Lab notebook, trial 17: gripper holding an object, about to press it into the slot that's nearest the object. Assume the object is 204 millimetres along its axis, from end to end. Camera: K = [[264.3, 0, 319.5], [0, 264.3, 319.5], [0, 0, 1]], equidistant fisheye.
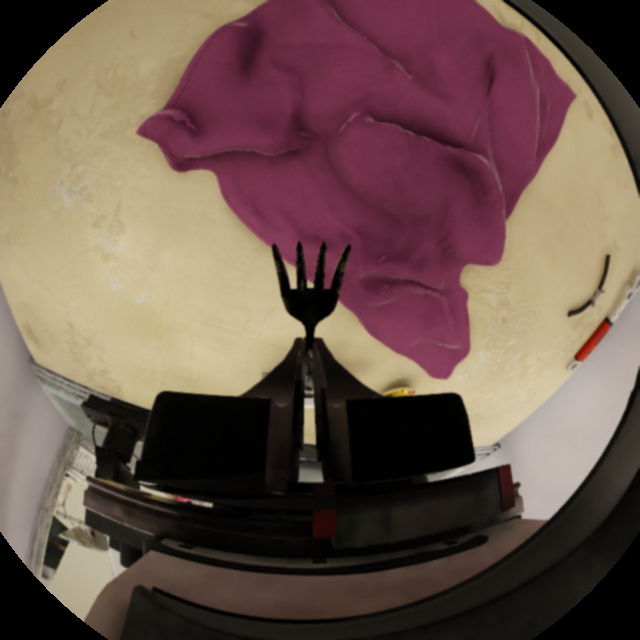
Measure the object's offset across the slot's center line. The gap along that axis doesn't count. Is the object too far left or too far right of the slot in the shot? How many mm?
Right, 1.7 mm
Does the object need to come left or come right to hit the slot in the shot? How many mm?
Left, 1.7 mm
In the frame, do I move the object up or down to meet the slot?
down
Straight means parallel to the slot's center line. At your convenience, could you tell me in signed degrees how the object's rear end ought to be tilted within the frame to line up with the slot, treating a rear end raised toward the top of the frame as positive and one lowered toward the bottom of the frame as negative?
-4°
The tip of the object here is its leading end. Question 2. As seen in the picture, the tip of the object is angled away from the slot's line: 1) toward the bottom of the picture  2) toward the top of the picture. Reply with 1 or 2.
1
